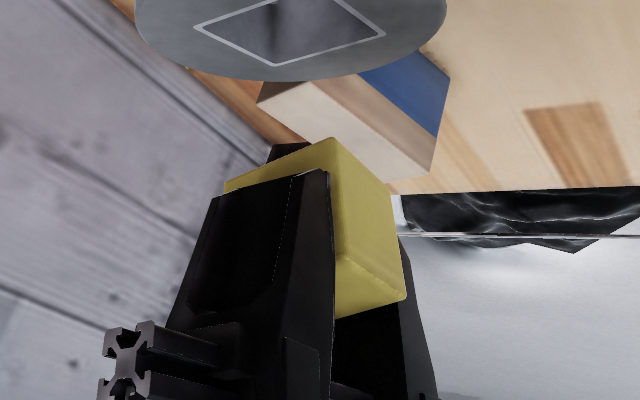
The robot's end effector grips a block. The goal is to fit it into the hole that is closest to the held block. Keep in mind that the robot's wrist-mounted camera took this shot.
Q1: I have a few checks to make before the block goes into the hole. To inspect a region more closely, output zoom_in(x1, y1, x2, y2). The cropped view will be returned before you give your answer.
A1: zoom_in(120, 0, 420, 300)
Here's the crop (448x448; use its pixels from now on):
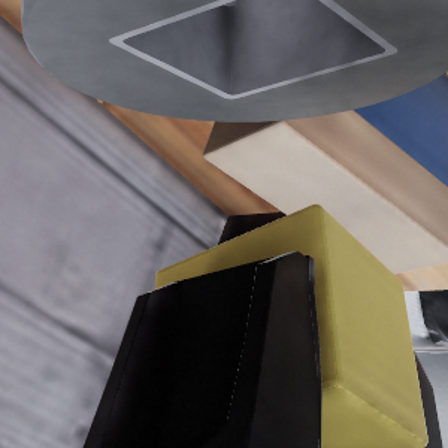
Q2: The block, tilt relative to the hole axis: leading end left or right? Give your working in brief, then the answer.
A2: Leading end at (281, 275)
10 mm back along its center line: (286, 331)
If it were straight, that would be at (285, 338)
The difference has a component of 1.9 px right
At about 6.56 px/mm, that's 1.9 / 6.56 = 0.3 mm
Its rear end leans asin(0.3 / 10) = 2° that way, so its leading end points left
Answer: left
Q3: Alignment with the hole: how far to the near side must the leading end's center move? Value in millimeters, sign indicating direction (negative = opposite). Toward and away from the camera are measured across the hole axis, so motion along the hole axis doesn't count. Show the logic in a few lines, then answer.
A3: Leading end at (281, 275), hole at (258, 46)
Gap along the axis ≈ 37.4 mm
Pushed straight in, it lands at (271, 48)
Its miss has a component of 2.1 px to the far side
Scale that way ≈ 2.59 px/mm
Offset = 2.1 / 2.59 = 0.8 mm
Answer: 0.8
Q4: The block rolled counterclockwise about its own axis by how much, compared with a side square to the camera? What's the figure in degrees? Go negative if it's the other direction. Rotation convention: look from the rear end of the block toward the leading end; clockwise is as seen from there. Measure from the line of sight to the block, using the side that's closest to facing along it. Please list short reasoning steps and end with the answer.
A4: Across its leading end, its midline runs from (206, 305) to (364, 242)
Square to the camera, that would run from (188, 283) to (375, 267)
So it's rolled about 30° counterclockwise
Answer: 30
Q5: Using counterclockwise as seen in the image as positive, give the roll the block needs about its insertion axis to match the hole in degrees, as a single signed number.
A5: 2
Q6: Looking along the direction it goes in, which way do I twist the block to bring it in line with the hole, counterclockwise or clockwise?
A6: Twist it 2° counterclockwise.
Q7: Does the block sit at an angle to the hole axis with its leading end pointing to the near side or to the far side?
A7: far side
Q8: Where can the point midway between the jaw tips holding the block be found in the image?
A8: (300, 321)
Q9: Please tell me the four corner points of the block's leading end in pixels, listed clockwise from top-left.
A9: (151, 269), (317, 198), (404, 280), (253, 336)
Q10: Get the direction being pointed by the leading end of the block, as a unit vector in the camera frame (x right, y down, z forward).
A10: [-0.08, -0.86, 0.51]
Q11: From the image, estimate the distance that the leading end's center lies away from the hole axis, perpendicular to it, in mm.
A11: 2.2
